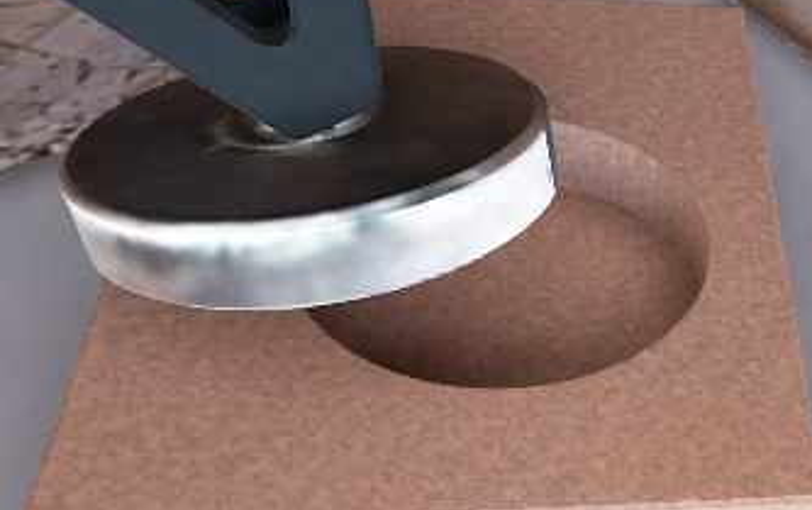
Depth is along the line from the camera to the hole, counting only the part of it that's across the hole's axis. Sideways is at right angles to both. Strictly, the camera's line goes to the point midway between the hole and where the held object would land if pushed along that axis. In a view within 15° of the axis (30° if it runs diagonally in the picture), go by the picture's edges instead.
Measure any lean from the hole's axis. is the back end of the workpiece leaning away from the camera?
yes

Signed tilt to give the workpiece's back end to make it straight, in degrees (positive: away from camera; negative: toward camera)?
-15°

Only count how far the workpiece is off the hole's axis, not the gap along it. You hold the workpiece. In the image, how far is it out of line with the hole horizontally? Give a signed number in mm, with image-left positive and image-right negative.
+25 mm

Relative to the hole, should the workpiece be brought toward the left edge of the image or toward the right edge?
It should be brought toward the right edge.

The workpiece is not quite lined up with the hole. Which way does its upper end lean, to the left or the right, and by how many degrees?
To the left, 5°

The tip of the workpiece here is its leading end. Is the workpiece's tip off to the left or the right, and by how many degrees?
The right, 5°

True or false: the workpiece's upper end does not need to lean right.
false
